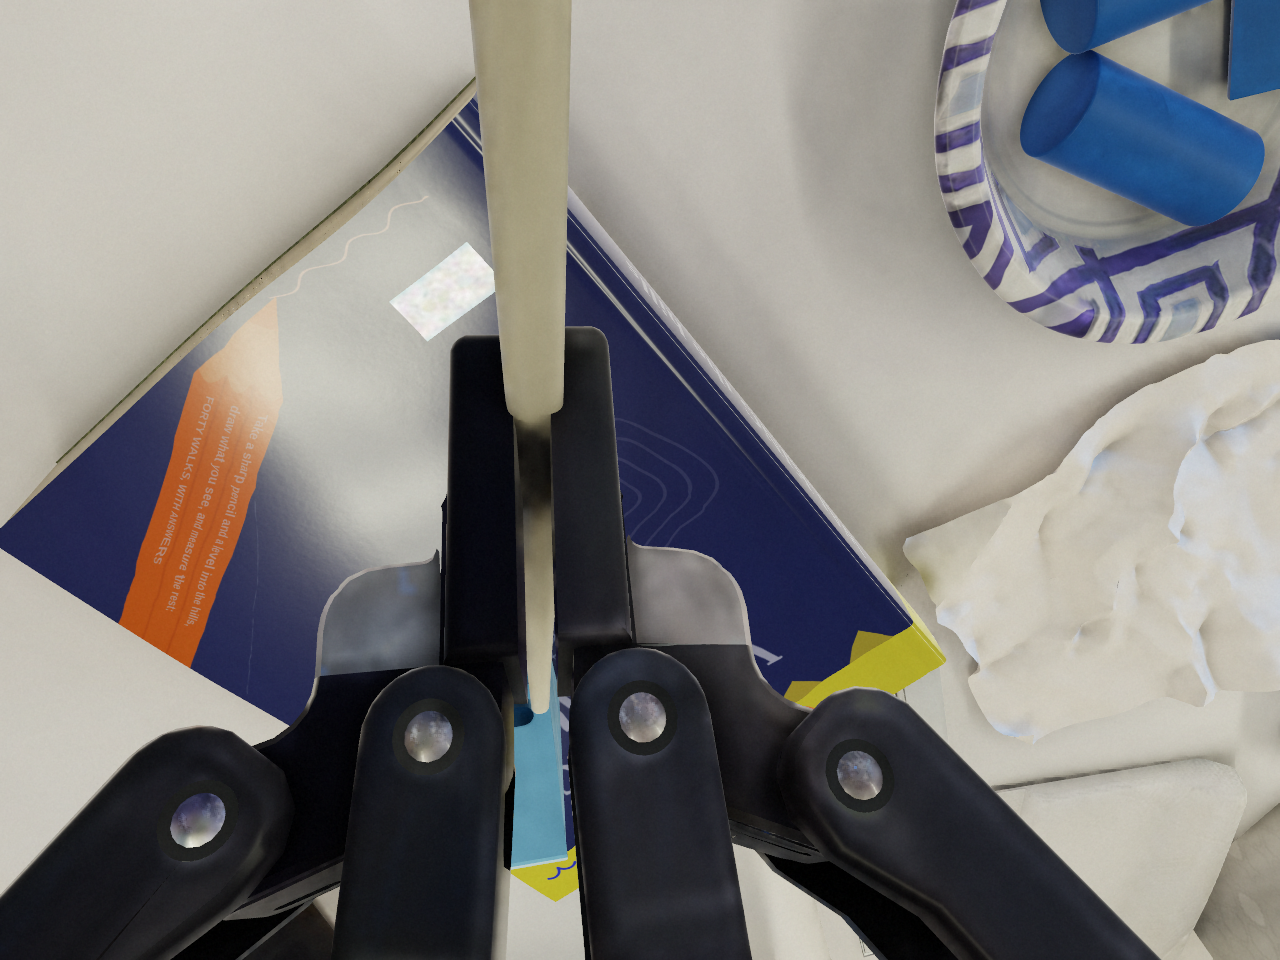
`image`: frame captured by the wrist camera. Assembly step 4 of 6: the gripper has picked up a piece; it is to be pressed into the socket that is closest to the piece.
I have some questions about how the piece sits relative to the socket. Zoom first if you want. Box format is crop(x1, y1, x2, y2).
crop(480, 680, 600, 800)
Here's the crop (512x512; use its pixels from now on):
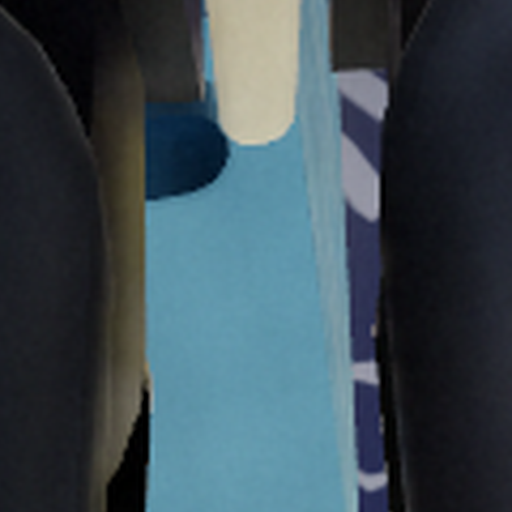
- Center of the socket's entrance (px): (162, 136)
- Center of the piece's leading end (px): (257, 118)
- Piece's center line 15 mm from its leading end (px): (255, 55)
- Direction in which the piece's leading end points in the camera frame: [-0.09, 0.46, 0.88]
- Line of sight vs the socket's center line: 11 degrees
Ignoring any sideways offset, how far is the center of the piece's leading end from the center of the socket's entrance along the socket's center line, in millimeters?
Hard to tell from nearly end-on: probably 21 to 47 mm. A look from the side would help.
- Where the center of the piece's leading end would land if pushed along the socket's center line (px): (261, 199)
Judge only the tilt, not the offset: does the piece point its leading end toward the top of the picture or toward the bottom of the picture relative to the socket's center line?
Down
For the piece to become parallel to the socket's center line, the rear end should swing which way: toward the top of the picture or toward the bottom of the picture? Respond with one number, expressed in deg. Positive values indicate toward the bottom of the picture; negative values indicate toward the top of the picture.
2
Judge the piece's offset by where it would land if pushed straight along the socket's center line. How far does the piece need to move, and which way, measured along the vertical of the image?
3.9 mm toward the top
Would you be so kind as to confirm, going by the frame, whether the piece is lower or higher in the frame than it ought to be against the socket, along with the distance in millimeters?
Lower, 3.9 mm
